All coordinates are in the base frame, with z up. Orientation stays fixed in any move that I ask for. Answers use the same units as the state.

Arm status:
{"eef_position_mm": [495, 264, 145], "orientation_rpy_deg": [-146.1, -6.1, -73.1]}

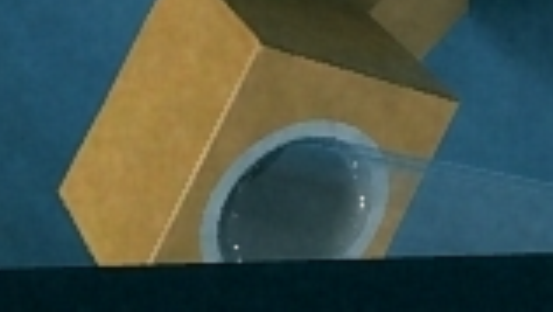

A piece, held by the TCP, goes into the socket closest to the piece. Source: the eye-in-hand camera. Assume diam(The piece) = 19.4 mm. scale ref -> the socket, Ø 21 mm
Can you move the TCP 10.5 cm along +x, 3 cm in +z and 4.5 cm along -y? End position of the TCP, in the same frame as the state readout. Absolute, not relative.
[600, 219, 175]
